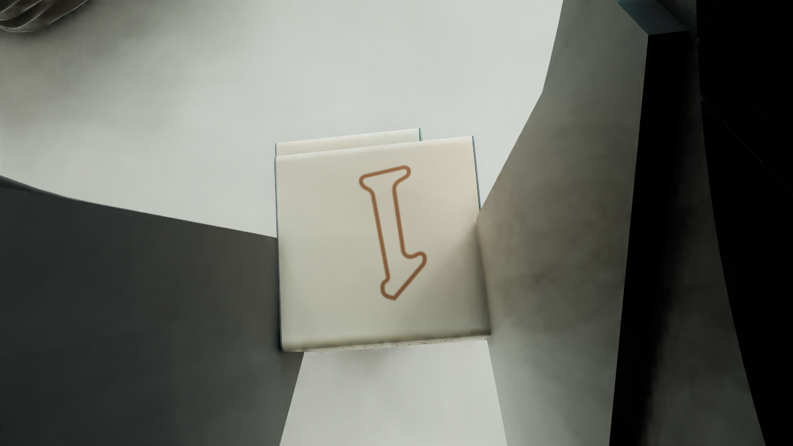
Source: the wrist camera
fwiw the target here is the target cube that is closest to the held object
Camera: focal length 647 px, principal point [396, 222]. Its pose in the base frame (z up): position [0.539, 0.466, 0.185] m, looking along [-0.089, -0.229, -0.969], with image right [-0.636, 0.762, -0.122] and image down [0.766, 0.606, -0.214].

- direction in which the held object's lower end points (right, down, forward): [0.12, 0.21, 0.97]
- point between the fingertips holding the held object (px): [386, 258]
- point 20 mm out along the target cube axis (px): [327, 174]
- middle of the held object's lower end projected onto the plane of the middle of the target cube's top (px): [397, 268]
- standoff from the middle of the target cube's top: 1 mm
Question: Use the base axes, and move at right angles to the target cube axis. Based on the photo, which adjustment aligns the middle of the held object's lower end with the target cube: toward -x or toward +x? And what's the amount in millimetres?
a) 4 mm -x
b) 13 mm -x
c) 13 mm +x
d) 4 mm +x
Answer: a
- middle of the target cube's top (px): [350, 203]
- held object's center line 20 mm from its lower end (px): [382, 250]
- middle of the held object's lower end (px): [397, 267]
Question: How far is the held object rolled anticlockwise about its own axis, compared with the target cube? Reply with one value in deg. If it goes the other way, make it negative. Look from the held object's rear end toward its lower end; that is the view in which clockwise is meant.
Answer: 0
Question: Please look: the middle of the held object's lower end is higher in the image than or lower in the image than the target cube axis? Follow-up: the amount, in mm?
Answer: 13 mm lower
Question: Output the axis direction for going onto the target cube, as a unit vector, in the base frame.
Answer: [0.00, 0.00, -1.00]
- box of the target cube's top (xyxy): [274, 125, 432, 284]
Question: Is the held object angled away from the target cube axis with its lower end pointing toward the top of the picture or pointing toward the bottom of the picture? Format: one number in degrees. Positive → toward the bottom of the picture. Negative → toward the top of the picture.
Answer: 0
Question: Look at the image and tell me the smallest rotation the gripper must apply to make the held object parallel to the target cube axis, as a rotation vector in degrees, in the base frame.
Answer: [0, 0, 0]
